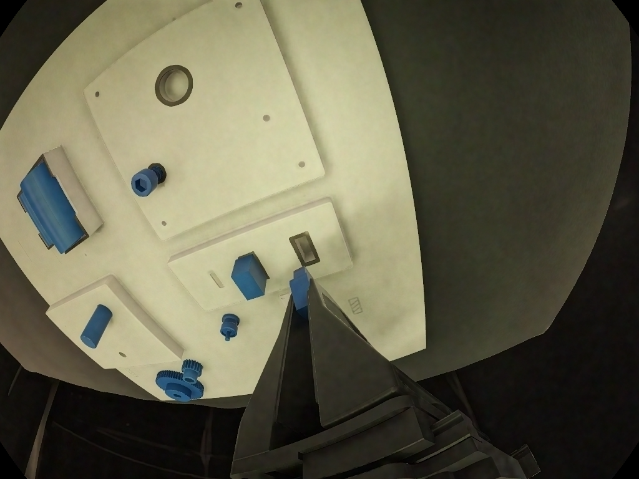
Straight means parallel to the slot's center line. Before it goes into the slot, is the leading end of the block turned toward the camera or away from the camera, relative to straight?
away

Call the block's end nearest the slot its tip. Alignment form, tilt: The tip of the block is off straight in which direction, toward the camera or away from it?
The tip is off straight by 8° away from the camera.

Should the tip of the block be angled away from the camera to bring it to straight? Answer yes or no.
no

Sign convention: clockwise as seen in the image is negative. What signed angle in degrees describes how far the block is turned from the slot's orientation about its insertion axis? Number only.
10

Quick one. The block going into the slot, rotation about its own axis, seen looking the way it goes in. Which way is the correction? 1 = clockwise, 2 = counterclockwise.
1
